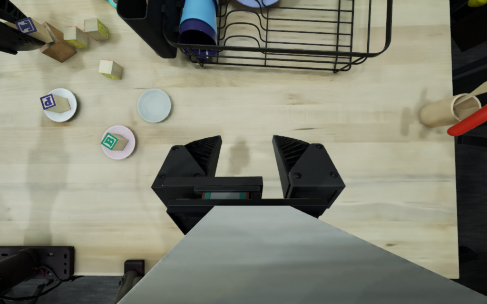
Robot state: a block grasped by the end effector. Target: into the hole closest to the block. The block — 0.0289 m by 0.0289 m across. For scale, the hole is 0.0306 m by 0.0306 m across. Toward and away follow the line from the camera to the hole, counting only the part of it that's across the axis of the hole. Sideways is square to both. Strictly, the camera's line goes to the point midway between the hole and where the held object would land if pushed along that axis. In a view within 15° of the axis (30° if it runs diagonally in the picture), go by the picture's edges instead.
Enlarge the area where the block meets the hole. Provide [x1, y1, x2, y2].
[10, 0, 110, 100]
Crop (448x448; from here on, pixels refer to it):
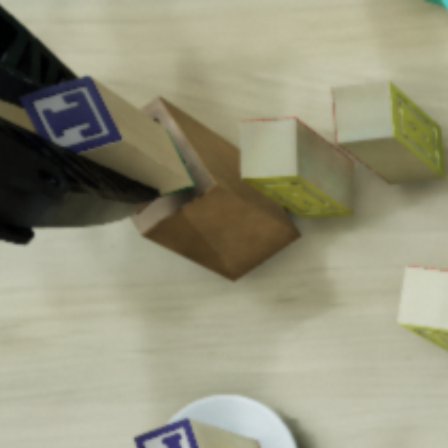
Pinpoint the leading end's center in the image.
x=149, y=167
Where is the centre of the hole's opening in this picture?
x=147, y=159
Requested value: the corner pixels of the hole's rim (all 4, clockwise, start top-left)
x=105, y=151, x=156, y=117, x=188, y=167, x=137, y=202
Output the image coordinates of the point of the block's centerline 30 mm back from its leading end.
x=70, y=117
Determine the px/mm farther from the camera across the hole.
2.0
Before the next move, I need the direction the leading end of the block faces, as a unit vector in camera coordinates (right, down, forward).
[-0.13, -0.01, 0.99]
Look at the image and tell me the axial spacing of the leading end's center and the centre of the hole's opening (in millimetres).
9.4 mm
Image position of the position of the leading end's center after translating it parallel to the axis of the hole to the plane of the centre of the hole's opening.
x=175, y=181
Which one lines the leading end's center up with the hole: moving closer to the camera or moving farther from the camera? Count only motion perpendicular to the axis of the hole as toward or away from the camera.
Farther
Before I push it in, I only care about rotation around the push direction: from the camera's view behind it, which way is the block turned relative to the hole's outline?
Clockwise
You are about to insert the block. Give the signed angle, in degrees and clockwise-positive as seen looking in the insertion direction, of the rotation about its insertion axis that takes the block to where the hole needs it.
-9.5°
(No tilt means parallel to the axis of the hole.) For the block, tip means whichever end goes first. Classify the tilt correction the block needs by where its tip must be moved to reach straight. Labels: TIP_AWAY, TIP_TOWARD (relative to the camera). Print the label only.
TIP_TOWARD
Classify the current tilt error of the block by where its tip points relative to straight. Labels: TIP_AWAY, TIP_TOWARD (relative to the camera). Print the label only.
TIP_AWAY
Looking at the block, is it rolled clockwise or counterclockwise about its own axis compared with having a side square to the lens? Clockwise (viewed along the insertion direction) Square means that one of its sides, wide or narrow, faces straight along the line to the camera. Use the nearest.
Clockwise
